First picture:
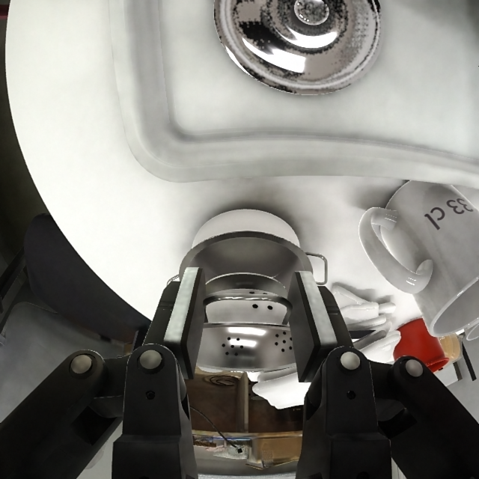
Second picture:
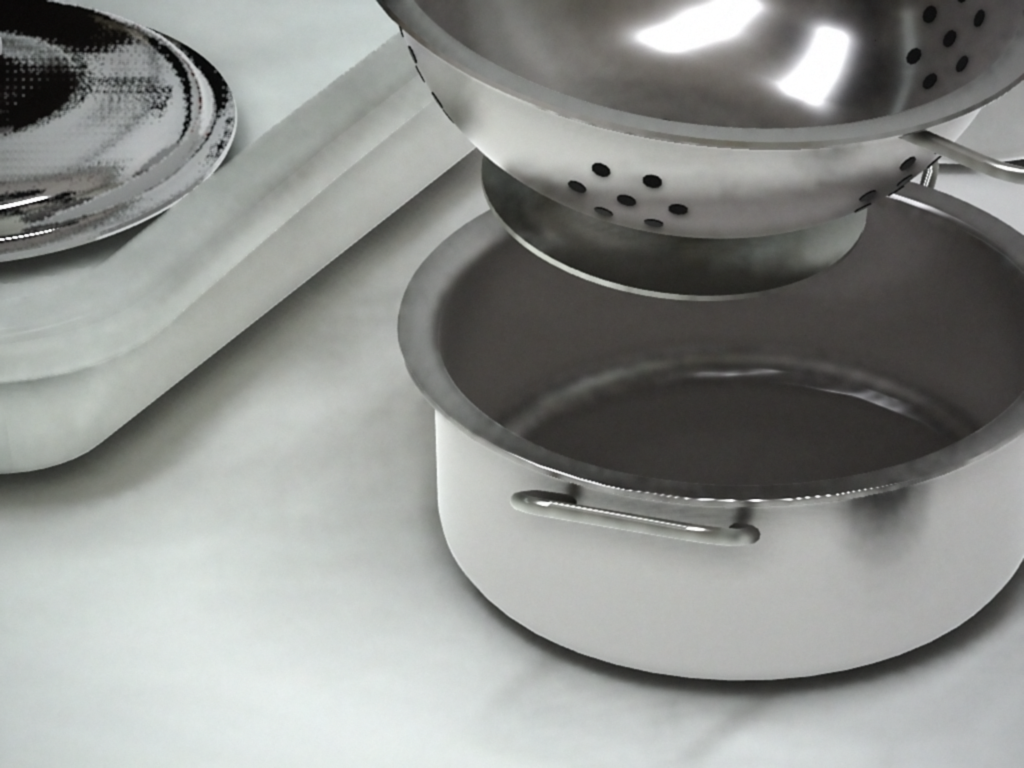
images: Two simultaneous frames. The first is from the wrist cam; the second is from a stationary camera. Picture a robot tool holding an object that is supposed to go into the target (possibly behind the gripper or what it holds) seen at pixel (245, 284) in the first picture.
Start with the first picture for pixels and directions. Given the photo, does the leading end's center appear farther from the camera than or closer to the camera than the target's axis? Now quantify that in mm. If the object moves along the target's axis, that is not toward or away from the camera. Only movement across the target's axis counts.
Closer, 10.5 mm
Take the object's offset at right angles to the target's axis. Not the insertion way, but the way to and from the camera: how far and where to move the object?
10.5 mm farther from the camera
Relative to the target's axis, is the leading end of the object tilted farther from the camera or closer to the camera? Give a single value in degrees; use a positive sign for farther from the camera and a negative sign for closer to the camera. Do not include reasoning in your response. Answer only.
-8
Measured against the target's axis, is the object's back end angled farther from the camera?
Yes
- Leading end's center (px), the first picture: (244, 296)
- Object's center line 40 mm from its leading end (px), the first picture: (243, 355)
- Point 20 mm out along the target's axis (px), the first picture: (245, 306)
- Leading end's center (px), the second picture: (673, 190)
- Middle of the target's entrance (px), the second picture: (739, 316)
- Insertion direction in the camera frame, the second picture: [0.02, 0.86, 0.52]
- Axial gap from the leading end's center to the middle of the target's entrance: 18.7 mm
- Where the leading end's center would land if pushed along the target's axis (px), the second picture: (673, 302)
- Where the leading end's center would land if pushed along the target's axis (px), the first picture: (244, 275)
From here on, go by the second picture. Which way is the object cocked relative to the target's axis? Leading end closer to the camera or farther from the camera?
Farther
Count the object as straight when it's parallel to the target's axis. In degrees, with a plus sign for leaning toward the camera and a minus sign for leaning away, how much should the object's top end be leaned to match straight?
-4°
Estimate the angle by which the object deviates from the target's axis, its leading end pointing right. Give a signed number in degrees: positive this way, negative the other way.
-7
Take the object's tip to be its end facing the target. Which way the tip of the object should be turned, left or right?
It should be turned to the right.
